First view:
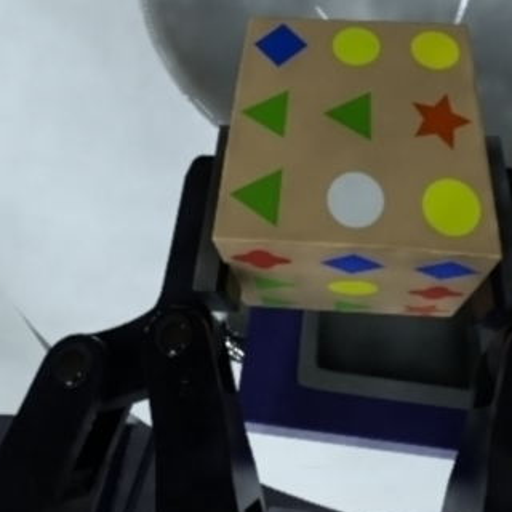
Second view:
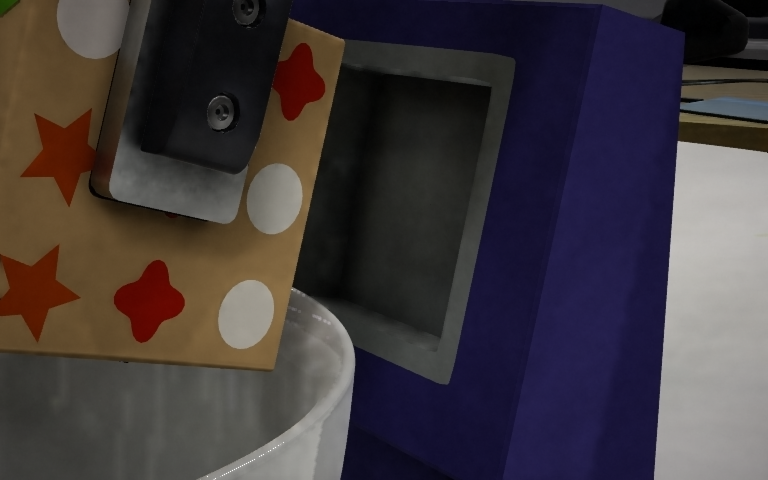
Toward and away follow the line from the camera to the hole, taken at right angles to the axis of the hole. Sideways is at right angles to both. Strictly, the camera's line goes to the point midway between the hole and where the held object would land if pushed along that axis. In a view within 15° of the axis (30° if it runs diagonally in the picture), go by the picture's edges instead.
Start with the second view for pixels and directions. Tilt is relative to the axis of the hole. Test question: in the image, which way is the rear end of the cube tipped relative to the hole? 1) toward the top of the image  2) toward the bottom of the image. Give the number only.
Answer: 1
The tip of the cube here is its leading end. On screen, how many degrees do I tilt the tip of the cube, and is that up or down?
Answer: 3.2°, up
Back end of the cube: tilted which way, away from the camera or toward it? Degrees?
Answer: Toward the camera, 8.3°
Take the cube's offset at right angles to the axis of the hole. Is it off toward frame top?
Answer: No
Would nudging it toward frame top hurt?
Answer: No
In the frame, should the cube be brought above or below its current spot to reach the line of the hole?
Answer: Above
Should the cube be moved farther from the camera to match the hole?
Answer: Yes
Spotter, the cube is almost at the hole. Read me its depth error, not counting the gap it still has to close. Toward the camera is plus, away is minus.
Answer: +27.9 mm
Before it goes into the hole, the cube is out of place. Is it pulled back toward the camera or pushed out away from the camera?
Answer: Pulled back
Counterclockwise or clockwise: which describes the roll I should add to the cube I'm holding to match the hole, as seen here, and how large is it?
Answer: Clockwise, 2.6°.
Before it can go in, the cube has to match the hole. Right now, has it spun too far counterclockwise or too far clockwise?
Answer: counterclockwise
